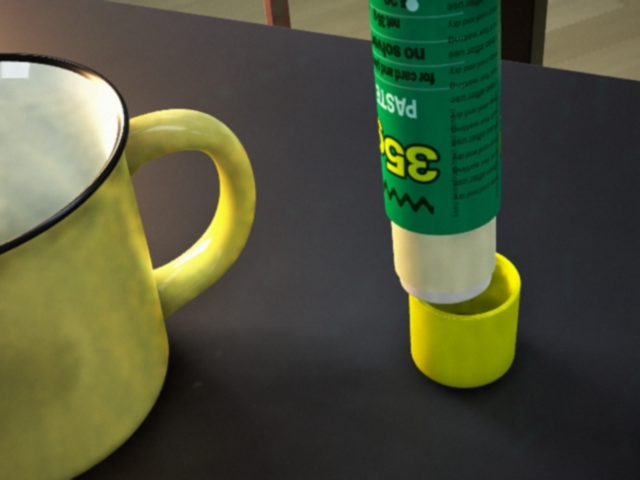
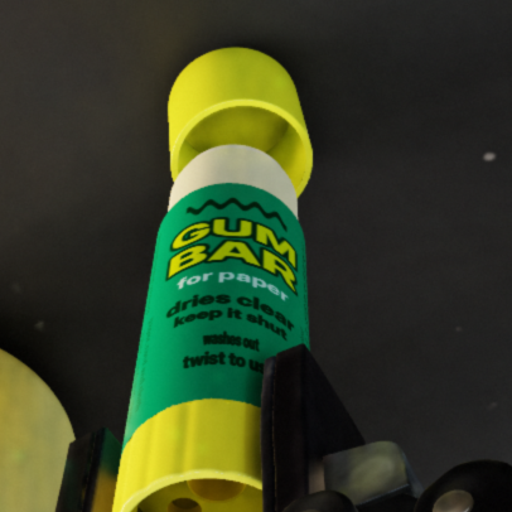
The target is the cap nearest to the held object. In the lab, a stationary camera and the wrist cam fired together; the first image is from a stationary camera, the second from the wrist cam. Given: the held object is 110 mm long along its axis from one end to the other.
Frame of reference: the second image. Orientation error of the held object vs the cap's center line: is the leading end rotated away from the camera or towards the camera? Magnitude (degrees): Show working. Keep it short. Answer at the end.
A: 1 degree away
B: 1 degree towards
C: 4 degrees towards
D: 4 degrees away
If it were straight, the held object would be seen about 31° from end-on
It's seen about 27° from end-on
Its tail end leans 31 - 27 = 4° towards the camera, so its leading end points away from the camera
Answer: D

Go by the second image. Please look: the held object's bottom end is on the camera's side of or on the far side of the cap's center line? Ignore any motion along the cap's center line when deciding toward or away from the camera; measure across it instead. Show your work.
The second image: leading end at x=234, y=195, cap at x=241, y=163
The first image: leading end at x=445, y=277, cap at x=464, y=280
Let g be the gap along the axis, d the offset away from the second image's camera, and s the offset to the right in the second image
s ≈ -2.6 mm
In the second image it looks 6.4 mm out along the axis: 0.49 g + 0.87 d + 0.01 s = 6.4
In the first image it looks 0.6 mm out along the axis: 0.74 g - 0.57 d - 0.35 s = 0.6
Solving: g = 3.7 mm, d = 5.3 mm
Answer: far side

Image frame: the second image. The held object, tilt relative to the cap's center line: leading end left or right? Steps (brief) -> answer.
Leading end at x=234, y=195
50 mm back along its center line: x=226, y=321
If it were straight, that would be at x=252, y=333
The difference has a component of 24.4 px left
At about 5.51 px/mm, that's 24.4 / 5.51 = 4.4 mm
Its tail end leans asin(4.4 / 50) = 5° that way, so its leading end points right
Answer: right
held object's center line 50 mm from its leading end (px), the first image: x=438, y=111
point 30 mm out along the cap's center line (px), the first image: x=466, y=193
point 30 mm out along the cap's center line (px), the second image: x=253, y=238
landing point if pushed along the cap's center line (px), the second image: x=232, y=186
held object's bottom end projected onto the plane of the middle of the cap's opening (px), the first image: x=445, y=287
